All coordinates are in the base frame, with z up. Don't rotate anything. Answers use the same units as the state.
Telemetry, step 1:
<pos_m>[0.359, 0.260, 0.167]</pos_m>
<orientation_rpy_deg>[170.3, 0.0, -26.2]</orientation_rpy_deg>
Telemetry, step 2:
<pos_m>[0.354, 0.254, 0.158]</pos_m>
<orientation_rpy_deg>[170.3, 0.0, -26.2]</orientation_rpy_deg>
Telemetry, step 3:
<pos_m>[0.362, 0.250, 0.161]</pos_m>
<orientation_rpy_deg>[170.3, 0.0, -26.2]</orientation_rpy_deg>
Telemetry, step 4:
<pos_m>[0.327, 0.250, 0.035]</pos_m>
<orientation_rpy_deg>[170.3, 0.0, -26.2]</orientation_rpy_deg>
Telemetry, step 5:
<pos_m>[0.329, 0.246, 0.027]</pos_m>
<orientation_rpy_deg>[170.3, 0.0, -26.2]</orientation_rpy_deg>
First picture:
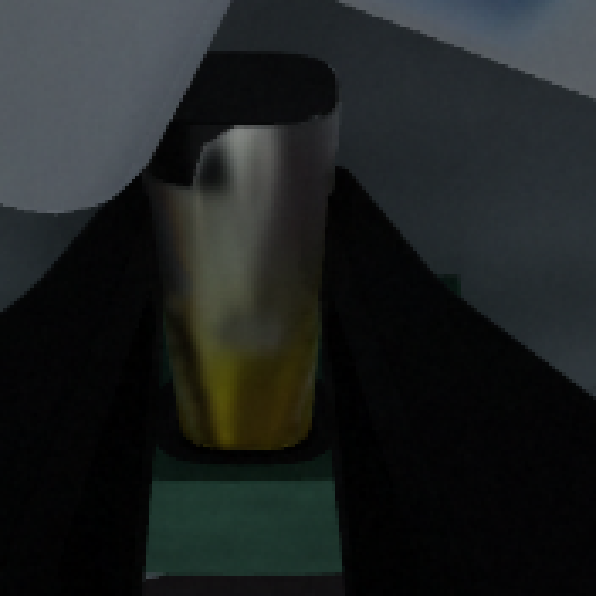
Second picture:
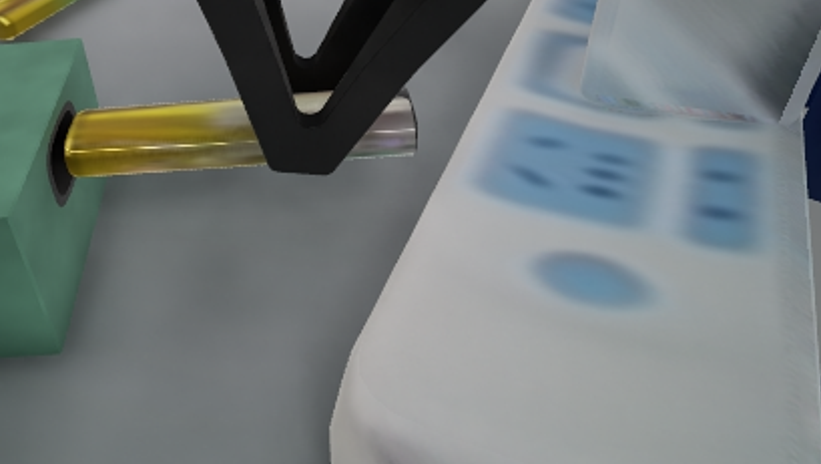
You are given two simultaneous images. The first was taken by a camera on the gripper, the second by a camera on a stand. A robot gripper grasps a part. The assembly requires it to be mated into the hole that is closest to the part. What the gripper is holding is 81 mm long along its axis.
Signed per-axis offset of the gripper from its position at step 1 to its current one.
[-0.030, -0.014, -0.140]
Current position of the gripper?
[0.329, 0.246, 0.027]
